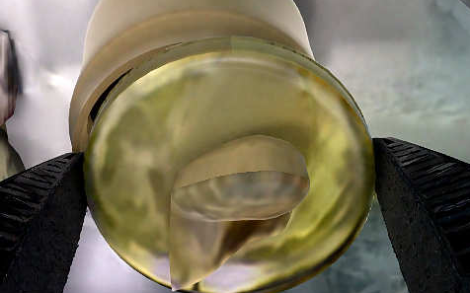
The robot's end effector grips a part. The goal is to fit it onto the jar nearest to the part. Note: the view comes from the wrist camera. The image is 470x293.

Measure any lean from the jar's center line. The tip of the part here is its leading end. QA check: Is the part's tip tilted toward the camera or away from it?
The tip is tilted 4° away from the camera.

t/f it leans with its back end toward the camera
true

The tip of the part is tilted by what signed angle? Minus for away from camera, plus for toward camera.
-4°

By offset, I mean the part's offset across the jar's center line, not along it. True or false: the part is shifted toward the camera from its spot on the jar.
False

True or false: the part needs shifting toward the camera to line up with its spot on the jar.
True

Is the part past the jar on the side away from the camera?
Yes

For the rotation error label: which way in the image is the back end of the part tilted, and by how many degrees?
Left, 3°

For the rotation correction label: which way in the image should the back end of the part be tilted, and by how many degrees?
Right, 3°

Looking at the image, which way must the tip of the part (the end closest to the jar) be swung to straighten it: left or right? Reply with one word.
left

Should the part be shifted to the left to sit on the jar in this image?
Yes

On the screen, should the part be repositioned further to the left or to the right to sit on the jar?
It should be repositioned further to the left.

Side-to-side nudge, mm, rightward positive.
-7.4 mm
